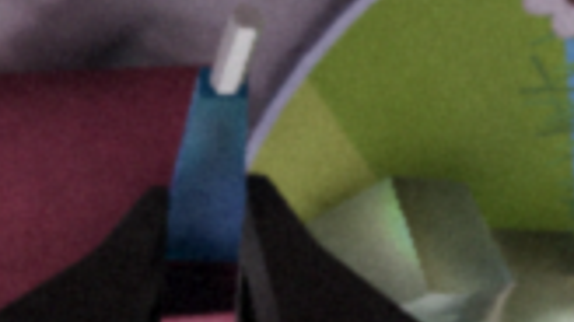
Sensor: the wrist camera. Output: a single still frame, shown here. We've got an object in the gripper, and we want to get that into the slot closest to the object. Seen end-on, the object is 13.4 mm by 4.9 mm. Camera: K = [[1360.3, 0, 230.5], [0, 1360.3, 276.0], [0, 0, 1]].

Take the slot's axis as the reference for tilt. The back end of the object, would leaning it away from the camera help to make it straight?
Yes
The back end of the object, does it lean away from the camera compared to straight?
No
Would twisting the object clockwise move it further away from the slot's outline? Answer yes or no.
Yes
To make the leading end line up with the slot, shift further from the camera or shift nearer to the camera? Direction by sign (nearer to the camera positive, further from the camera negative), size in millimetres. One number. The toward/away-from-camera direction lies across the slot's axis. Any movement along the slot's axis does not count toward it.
0
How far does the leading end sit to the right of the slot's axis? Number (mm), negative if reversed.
+3
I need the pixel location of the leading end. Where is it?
[200, 250]
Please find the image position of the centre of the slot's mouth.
[183, 250]
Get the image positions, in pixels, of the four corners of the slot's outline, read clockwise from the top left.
[134, 239], [225, 232], [231, 261], [139, 268]
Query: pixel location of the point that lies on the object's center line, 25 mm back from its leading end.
[216, 151]
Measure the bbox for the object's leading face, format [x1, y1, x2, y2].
[156, 233, 244, 267]
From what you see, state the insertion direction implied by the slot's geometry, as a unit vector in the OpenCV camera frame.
[-0.10, 0.61, 0.79]
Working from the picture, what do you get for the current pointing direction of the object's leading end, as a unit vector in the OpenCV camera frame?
[-0.10, 0.53, 0.84]
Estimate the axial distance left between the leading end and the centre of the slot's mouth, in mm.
1
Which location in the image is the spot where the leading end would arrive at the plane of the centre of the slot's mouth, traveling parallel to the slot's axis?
[200, 253]
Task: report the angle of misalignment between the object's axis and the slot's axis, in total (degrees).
5
